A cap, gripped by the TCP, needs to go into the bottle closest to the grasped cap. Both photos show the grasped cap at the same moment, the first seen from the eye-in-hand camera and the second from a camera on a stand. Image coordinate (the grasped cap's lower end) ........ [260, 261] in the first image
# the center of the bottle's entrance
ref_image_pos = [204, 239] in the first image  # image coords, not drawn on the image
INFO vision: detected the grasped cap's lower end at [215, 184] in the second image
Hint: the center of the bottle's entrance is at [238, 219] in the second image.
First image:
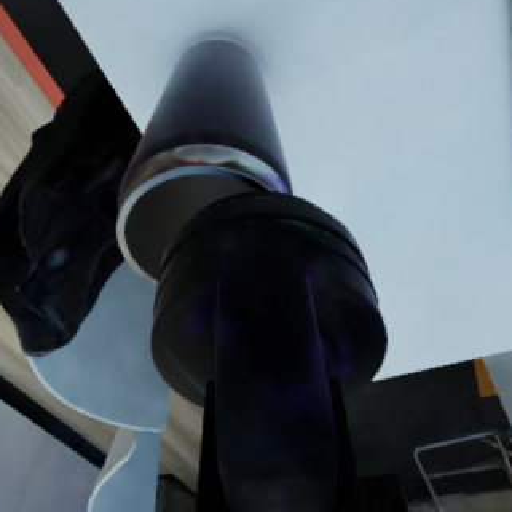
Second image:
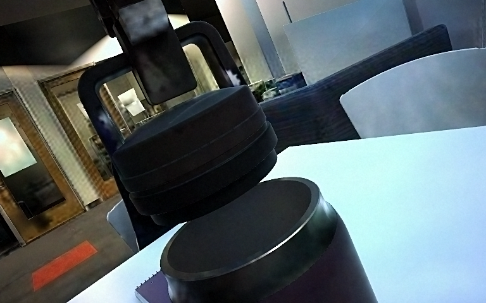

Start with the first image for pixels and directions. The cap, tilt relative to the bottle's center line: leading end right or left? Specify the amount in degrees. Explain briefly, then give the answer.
Leading end at [260, 261]
50 mm back along its center line: [271, 401]
If it were straight, that would be at [273, 403]
The difference has a component of 2.2 px left
At about 3.59 px/mm, that's 2.2 / 3.59 = 0.6 mm
Its rear end leans asin(0.6 / 50) = 1° that way, so its leading end points right
=> Right, 1°

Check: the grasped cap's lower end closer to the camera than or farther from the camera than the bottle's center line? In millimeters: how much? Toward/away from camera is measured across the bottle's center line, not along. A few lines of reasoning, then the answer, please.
The first image: leading end at [260, 261], bottle at [204, 239]
The second image: leading end at [215, 184], bottle at [238, 219]
Let g be the gap along the axis, d the offset away from the first image's camera, and s the offset to the right in the first image
s ≈ 23.4 mm
In the first image it looks 6.7 mm out along the axis: 0.71 g + 0.7 d - 0.07 s = 6.7
In the second image it looks -2.5 mm across the axis (right is positive): 1.0 d - 0.04 s = -2.5
Solving: g = 13.3 mm, d = -1.6 mm
=> Closer, 1.6 mm

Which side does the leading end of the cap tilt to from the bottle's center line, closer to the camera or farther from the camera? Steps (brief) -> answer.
If it were straight, the cap would be seen about 48° from end-on
It's seen about 47° from end-on
Its rear end leans 48 - 47 = 1° closer to the camera, so its leading end points farther from the camera
=> Farther
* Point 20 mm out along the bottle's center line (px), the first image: [201, 277]
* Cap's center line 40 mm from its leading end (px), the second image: [177, 113]
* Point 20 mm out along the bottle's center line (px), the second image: [219, 181]
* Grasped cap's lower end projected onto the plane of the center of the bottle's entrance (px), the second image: [226, 206]
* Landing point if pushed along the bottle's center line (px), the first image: [257, 237]
